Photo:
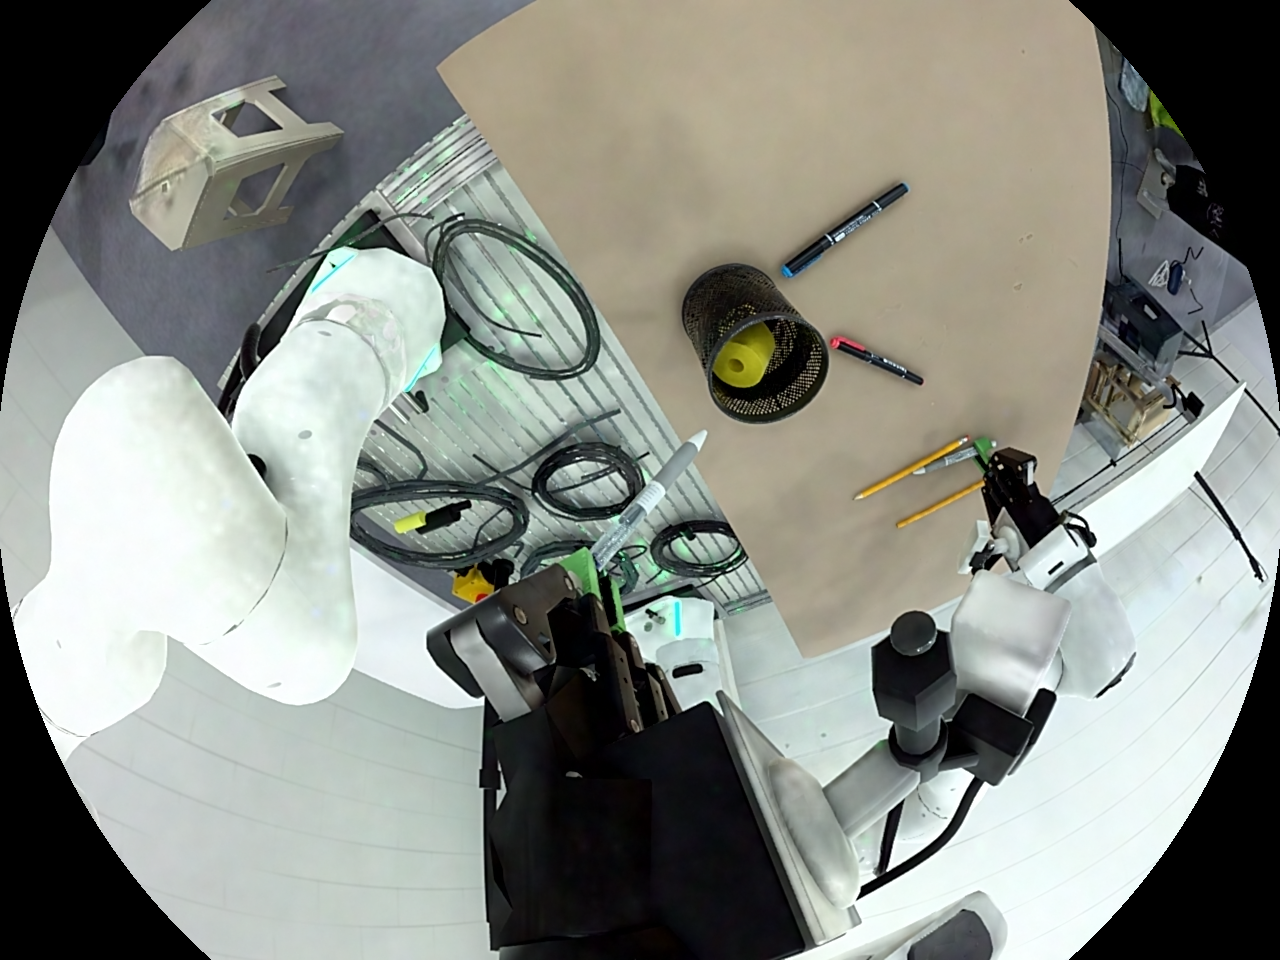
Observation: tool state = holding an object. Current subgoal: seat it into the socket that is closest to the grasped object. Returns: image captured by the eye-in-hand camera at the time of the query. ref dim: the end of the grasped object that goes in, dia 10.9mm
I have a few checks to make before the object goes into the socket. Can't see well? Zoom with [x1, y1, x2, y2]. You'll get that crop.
[640, 330, 840, 530]
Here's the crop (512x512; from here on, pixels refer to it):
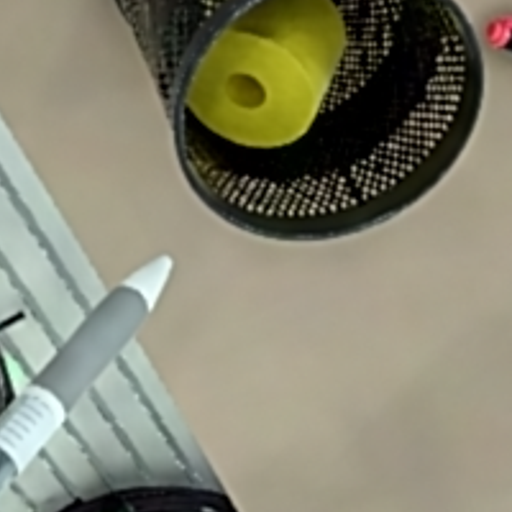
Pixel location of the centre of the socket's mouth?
[245, 91]
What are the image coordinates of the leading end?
[166, 260]
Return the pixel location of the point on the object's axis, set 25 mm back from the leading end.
[109, 327]
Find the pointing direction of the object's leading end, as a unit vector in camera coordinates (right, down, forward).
[0.59, -0.66, 0.47]
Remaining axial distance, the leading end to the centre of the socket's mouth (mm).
68.5 mm
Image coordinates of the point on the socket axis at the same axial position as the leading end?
[151, 261]
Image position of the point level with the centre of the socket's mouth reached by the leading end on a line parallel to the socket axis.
[258, 89]
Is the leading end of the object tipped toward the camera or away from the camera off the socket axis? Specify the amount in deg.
0 deg
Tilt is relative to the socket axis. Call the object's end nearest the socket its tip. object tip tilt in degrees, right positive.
9
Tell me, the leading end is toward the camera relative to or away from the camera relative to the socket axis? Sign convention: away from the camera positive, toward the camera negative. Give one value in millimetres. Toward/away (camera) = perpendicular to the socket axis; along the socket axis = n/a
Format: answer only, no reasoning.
-2.9
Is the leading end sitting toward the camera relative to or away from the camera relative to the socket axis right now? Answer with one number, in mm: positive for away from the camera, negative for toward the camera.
-2.9
